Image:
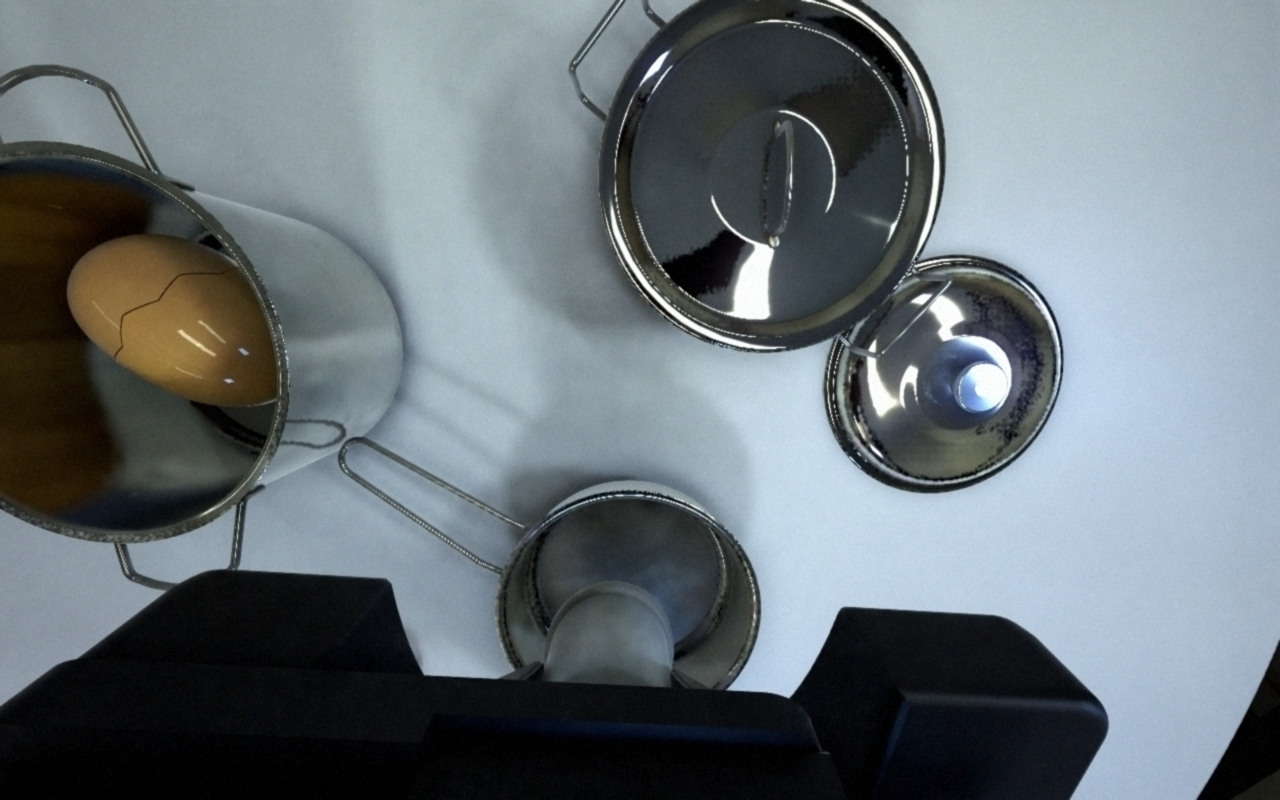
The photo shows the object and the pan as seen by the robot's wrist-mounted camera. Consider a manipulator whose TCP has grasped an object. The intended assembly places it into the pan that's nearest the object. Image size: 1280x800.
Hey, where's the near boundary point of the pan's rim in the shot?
[633, 497]

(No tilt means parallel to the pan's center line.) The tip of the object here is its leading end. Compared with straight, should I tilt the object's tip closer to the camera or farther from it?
Closer to the camera.

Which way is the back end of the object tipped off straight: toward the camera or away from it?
The back end is tipped toward the camera.

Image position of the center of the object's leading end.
[609, 645]

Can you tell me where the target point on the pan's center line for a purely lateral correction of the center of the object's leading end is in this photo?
[628, 627]

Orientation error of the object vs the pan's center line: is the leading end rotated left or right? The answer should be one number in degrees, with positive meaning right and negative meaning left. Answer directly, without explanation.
-1

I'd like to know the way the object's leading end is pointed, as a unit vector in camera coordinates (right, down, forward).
[-0.04, 0.04, 1.00]

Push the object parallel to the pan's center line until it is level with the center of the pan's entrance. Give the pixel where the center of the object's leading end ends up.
[610, 633]

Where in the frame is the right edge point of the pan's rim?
[753, 619]

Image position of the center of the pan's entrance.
[628, 616]

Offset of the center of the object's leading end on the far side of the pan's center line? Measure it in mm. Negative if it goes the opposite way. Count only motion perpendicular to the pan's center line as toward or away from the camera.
7.3
